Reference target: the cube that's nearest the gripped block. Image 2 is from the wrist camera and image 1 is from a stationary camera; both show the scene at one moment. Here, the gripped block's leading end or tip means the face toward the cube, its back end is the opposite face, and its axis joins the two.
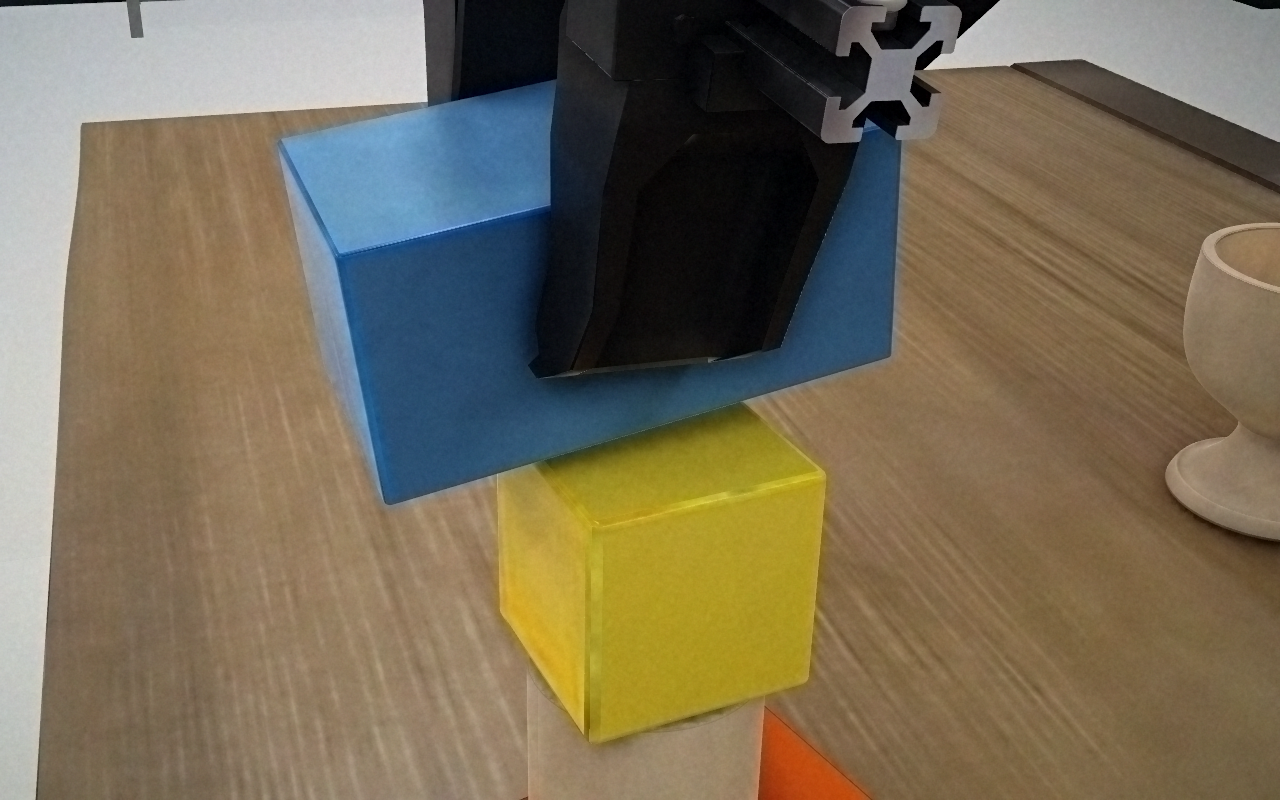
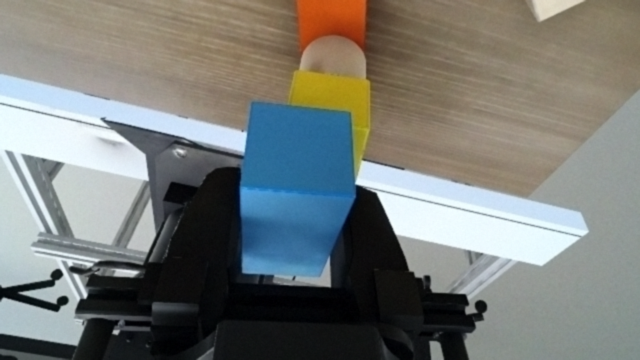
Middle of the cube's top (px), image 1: [657, 440]
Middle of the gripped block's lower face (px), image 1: [604, 363]
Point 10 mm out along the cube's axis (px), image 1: [659, 361]
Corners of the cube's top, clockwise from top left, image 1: [489, 410], [710, 367], [836, 472], [591, 529]
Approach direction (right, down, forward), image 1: [-0.02, 0.89, 0.45]
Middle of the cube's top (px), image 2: [322, 153]
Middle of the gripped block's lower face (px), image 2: [293, 165]
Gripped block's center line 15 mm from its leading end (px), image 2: [291, 201]
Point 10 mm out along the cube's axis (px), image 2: [320, 173]
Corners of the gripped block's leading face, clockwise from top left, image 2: [251, 100], [353, 111], [321, 209], [250, 204]
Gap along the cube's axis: 6 mm
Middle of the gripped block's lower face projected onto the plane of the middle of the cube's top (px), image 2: [295, 154]
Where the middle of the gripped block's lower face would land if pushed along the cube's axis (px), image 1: [604, 407]

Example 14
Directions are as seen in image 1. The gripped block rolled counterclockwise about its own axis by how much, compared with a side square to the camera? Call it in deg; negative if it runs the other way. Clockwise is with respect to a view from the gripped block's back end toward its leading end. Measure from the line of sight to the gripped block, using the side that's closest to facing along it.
+19

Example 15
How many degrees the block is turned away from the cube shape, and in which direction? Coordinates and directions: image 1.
4° clockwise

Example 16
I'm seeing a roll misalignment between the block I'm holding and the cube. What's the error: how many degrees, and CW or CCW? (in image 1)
4° CW

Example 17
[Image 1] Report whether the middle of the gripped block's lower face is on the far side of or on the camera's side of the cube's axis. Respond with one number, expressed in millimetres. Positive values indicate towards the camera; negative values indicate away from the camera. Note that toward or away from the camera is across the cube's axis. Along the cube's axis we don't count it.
-8

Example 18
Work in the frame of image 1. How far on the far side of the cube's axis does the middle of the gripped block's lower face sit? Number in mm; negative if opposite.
+8

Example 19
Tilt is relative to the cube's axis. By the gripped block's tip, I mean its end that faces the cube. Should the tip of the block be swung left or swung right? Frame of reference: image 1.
It should be swung left.

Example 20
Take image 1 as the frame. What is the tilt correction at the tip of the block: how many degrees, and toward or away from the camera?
8° toward the camera

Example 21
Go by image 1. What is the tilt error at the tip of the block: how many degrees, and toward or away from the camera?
8° away from the camera

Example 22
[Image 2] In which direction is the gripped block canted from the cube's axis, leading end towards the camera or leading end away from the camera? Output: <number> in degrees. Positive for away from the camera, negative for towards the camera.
-8

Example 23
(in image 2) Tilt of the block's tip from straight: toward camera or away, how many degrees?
Toward, 8°
